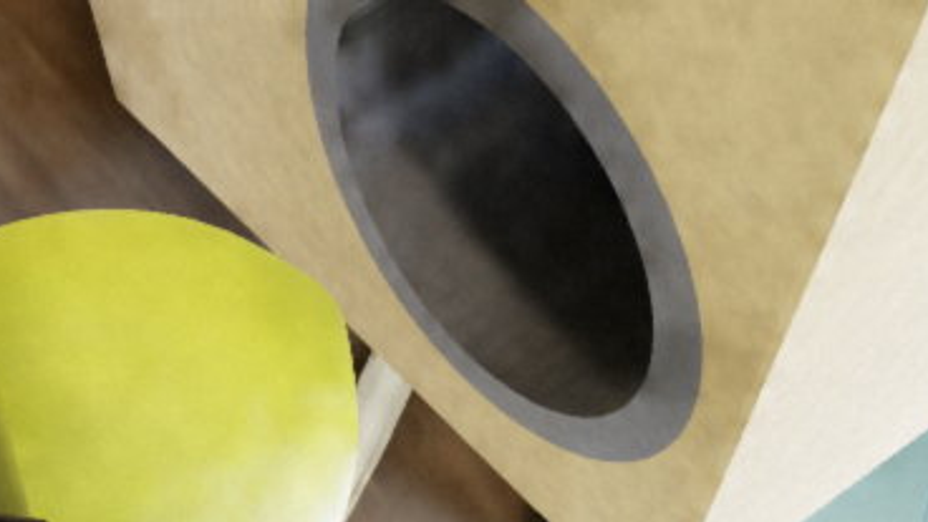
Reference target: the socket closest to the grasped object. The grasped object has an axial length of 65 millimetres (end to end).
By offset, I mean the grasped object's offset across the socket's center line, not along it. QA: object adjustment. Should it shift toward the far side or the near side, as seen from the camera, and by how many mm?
Far side, 8.3 mm
